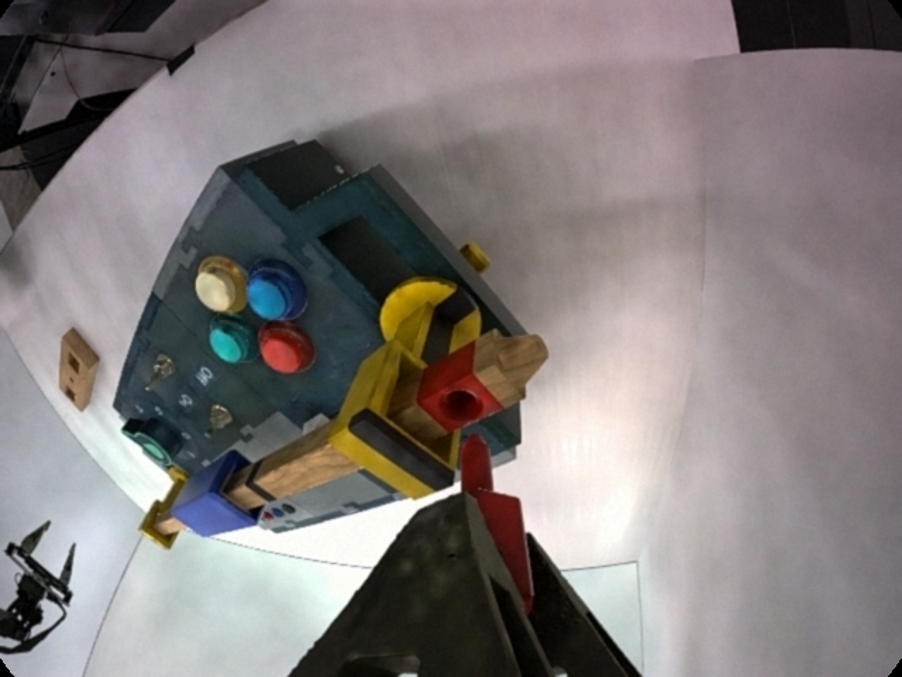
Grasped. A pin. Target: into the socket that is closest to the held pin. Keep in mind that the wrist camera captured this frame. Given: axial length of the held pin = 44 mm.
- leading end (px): x=474, y=437
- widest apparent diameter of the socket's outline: 41 px
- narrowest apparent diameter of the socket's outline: 29 px
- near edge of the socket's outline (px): x=461, y=391
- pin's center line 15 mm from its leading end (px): x=477, y=485
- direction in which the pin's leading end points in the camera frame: [0.01, -0.50, 0.86]
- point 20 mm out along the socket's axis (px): x=453, y=463
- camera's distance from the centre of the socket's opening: 10.7 cm
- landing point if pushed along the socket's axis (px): x=477, y=396
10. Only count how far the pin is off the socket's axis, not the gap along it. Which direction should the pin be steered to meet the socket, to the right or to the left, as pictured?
It should be steered to the left.
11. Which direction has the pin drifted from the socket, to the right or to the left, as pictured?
It has drifted to the right.
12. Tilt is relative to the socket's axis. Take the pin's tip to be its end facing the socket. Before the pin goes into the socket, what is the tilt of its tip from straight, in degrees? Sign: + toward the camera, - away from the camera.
-5°
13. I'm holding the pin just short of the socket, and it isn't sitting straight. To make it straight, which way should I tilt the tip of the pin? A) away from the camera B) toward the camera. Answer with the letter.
B
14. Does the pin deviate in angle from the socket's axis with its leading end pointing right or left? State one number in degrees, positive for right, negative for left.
-6
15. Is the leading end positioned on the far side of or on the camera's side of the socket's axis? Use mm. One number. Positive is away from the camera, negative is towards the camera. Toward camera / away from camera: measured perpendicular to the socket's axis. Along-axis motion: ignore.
-4.3
